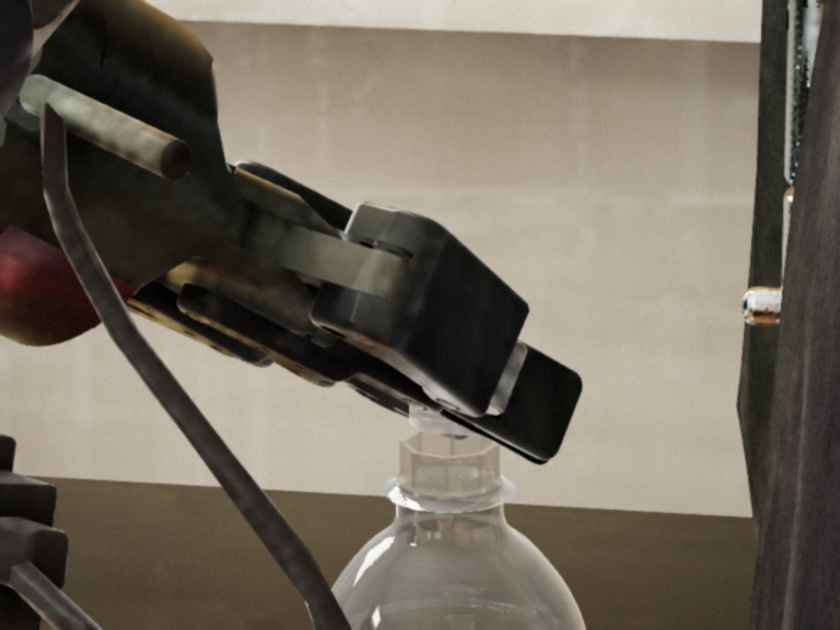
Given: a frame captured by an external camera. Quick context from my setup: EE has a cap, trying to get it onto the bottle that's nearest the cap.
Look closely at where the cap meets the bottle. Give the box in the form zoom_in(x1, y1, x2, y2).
zoom_in(390, 290, 650, 550)
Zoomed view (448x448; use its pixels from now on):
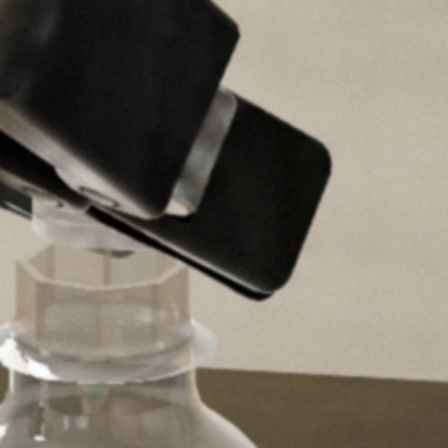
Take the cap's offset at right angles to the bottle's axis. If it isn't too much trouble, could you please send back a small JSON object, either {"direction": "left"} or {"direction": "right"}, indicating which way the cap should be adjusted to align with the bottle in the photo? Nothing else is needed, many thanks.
{"direction": "left"}
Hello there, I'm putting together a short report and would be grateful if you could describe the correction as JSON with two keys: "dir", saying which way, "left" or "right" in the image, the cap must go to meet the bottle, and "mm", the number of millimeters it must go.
{"dir": "left", "mm": 5}
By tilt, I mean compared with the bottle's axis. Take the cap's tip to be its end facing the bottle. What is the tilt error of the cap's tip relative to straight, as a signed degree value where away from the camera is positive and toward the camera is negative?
-6.7°
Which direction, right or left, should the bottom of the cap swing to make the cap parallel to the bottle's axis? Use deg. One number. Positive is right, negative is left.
-0.9
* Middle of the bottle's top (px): (101, 261)
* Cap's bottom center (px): (138, 227)
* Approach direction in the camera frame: [0.00, 0.96, 0.29]
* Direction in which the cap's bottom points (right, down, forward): [0.02, 0.98, 0.17]
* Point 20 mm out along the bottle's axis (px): (101, 121)
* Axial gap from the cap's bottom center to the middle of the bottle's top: 5 mm
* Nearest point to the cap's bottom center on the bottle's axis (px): (101, 227)
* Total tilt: 6.8 degrees
